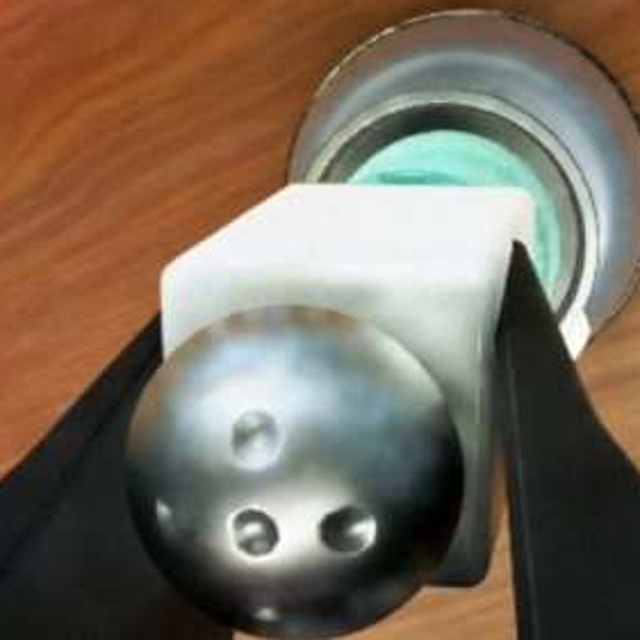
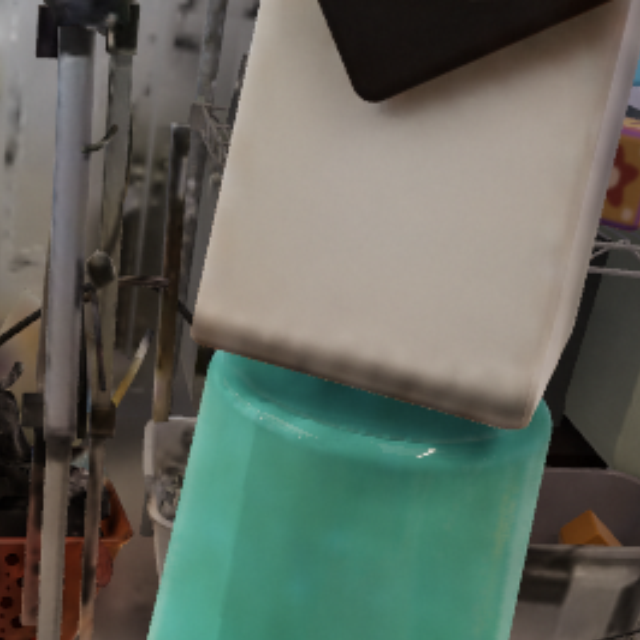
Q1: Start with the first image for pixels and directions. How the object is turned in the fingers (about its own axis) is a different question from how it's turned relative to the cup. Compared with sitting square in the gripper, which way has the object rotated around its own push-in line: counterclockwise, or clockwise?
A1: It has rotated clockwise, by 8 degrees.
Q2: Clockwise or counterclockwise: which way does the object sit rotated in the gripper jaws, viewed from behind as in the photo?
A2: Clockwise
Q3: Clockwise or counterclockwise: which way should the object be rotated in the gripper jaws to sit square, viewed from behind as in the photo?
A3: Counterclockwise
